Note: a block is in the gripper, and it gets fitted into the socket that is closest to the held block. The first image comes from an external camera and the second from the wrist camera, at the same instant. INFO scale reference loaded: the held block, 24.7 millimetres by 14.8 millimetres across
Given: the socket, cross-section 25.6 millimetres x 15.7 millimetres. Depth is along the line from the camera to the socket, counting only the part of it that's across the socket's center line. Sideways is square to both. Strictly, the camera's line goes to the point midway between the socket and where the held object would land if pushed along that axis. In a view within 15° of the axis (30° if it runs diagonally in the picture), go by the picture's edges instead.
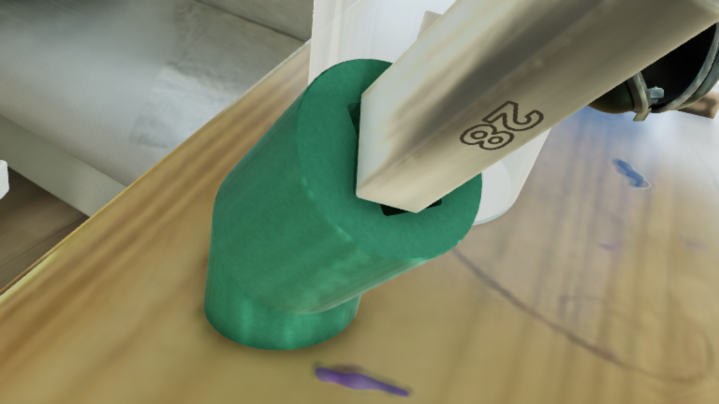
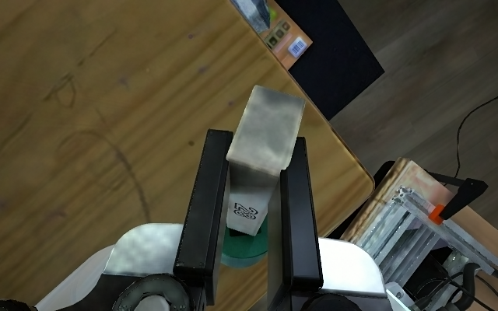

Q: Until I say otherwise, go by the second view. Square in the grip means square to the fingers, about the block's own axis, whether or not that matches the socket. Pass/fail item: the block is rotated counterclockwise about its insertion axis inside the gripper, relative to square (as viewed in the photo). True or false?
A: False
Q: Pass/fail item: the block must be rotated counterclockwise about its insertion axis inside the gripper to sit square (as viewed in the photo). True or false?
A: True
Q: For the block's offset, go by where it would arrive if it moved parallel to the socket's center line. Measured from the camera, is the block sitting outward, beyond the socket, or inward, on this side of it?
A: Outward
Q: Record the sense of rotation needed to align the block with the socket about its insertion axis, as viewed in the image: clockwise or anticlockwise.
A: anticlockwise
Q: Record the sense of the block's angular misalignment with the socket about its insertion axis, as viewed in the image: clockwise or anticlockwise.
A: clockwise
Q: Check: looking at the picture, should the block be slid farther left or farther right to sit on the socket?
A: Farther left
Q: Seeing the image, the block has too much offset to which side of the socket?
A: The right
